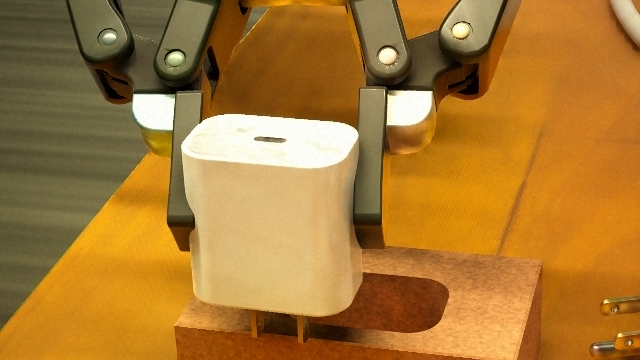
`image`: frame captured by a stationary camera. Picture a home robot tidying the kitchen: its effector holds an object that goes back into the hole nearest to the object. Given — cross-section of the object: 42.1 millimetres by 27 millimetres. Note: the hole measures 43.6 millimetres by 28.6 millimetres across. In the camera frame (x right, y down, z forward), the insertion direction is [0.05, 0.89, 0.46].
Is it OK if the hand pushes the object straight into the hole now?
No. Shift the object 24 mm to the right and 22 mm further from the camera. Then push it straight in.
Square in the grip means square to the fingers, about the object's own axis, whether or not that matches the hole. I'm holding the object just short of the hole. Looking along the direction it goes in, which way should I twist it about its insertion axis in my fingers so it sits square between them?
Counterclockwise
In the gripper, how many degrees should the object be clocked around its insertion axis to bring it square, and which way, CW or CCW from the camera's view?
10° CCW
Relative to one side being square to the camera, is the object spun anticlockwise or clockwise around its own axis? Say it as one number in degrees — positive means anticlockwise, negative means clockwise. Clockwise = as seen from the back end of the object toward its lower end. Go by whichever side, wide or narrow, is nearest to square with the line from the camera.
-19
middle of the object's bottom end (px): [281, 337]
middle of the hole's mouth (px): [367, 299]
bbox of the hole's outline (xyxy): [286, 269, 449, 332]
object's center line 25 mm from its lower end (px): [276, 254]
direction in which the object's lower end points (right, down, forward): [0.04, 0.90, 0.44]
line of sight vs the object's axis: 58°
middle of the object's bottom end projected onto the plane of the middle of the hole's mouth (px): [282, 348]
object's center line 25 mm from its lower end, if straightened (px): [275, 256]
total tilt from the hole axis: 2°
